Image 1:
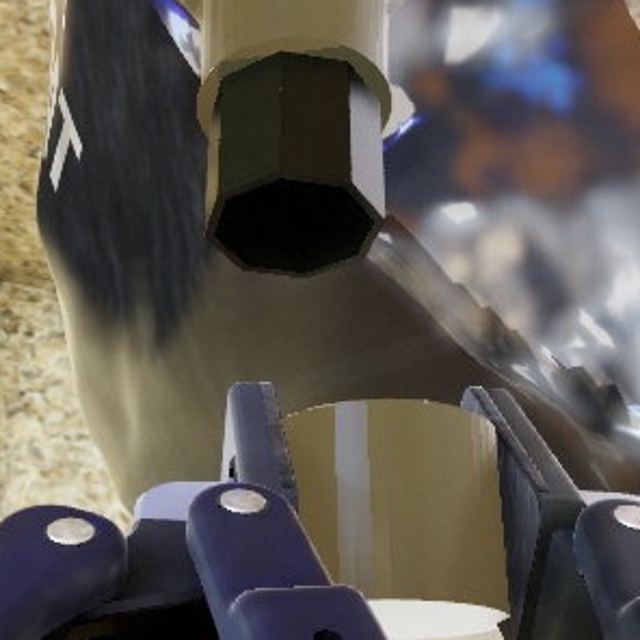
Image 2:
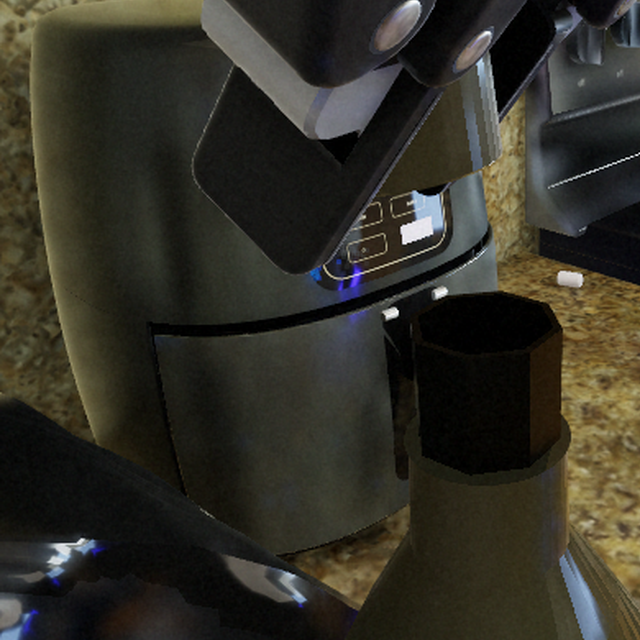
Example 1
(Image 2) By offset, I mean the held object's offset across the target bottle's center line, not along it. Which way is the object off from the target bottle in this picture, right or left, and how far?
Left, 13 mm
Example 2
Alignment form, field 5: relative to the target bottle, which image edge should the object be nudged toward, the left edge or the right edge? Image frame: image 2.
Right edge
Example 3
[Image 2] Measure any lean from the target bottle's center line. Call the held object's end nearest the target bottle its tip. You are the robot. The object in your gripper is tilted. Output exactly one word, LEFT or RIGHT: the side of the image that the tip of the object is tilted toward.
RIGHT
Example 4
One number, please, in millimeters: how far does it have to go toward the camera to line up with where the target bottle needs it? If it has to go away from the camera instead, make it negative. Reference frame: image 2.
-7 mm
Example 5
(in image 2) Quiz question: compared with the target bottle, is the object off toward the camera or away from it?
Toward it
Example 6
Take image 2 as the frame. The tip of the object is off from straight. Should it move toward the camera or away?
away
